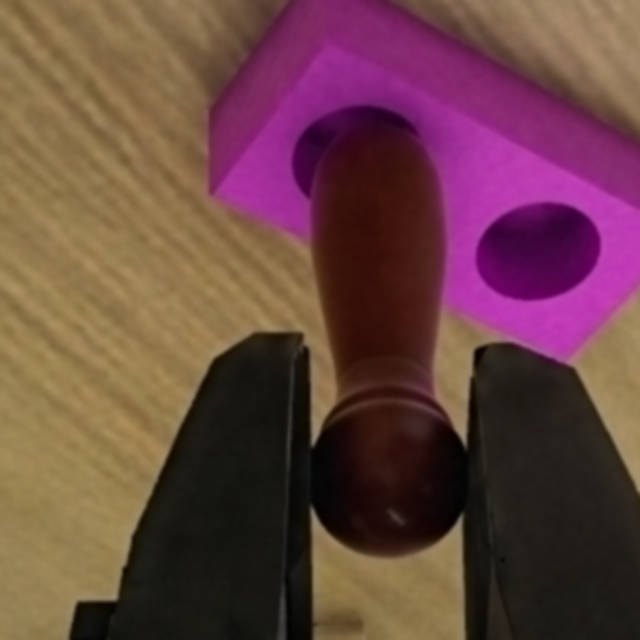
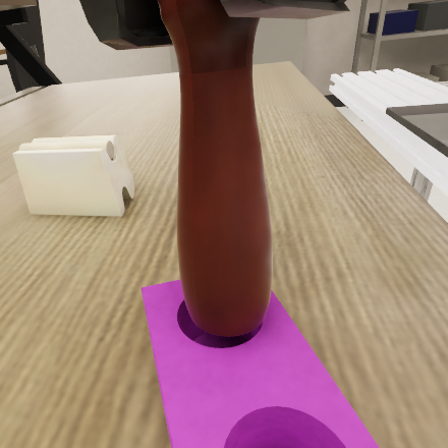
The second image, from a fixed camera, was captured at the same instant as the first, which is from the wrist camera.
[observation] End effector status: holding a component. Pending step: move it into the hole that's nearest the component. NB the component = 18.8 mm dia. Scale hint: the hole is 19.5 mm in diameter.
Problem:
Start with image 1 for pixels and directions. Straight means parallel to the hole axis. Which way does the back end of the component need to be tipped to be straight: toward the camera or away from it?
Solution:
The back end needs to be tipped away from the camera.
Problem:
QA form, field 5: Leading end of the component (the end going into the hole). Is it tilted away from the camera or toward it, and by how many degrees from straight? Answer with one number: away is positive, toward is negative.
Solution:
4°
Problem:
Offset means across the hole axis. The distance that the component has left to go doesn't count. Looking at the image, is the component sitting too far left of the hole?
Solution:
No
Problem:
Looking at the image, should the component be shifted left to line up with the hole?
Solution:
Yes
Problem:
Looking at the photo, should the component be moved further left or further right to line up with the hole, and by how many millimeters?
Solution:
Further left, 2.2 mm
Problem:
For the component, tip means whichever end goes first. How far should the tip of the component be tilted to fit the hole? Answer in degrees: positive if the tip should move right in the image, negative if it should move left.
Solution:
-3°
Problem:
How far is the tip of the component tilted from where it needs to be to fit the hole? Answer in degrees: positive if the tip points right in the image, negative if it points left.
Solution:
+3°
